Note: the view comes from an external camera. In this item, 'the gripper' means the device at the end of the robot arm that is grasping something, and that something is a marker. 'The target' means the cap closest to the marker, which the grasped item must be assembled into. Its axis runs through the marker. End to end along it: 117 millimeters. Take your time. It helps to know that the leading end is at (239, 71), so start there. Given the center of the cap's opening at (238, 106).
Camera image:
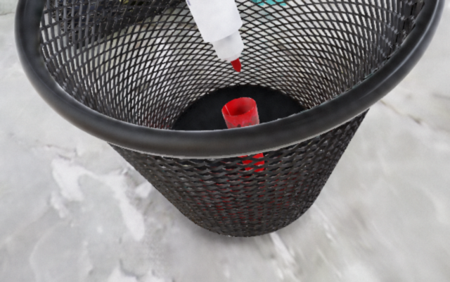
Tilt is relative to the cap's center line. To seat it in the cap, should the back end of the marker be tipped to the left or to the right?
right
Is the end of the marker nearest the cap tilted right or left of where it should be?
right
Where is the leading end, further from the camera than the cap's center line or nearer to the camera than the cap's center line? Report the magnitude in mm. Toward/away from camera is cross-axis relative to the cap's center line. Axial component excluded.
4 mm nearer
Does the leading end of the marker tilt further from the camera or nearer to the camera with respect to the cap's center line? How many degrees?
1° nearer
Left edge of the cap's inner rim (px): (223, 110)
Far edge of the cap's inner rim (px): (236, 98)
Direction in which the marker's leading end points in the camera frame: [0.39, 0.74, 0.55]
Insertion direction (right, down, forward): [0.25, 0.77, 0.59]
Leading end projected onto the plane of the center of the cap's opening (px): (248, 108)
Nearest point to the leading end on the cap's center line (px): (228, 70)
